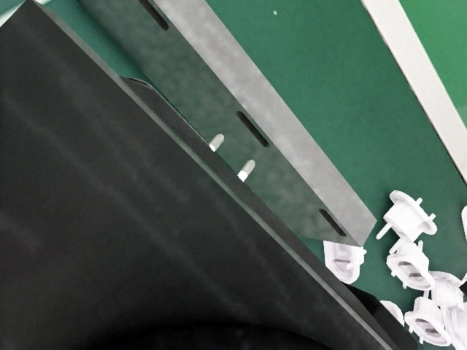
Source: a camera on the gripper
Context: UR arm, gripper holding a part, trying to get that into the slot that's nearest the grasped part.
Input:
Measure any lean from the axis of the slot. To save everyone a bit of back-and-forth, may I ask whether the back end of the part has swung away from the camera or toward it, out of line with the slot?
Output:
Toward

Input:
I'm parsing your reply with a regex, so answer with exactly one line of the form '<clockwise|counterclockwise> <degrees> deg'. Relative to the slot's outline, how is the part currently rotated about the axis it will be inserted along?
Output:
counterclockwise 16 deg

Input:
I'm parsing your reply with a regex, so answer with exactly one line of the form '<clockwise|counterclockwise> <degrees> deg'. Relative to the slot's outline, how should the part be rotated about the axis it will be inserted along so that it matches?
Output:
clockwise 16 deg

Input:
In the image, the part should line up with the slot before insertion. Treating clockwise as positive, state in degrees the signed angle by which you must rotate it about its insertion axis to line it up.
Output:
+16°

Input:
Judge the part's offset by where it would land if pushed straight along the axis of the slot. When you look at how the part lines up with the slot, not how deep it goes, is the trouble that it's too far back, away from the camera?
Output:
No

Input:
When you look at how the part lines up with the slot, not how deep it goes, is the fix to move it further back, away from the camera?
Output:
Yes
